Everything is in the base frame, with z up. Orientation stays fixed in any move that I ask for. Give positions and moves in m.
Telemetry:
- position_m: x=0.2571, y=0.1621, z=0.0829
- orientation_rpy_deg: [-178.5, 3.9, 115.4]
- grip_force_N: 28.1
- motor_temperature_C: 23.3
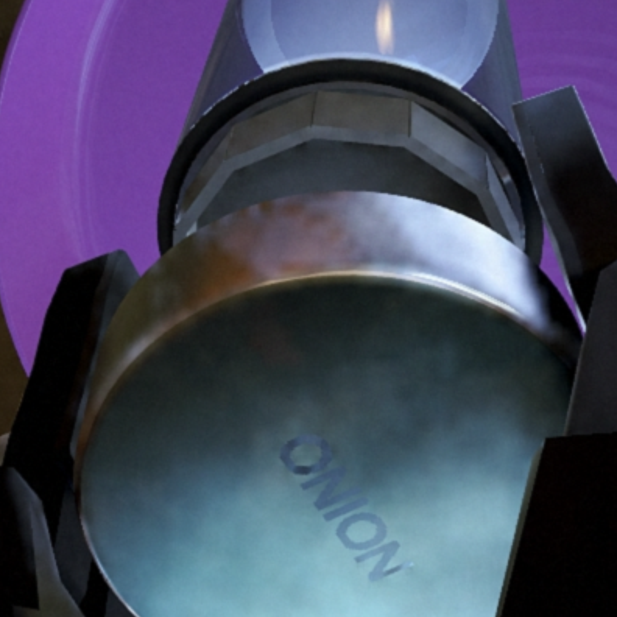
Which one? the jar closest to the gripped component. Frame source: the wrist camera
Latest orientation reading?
[-178.5, 3.9, 115.4]
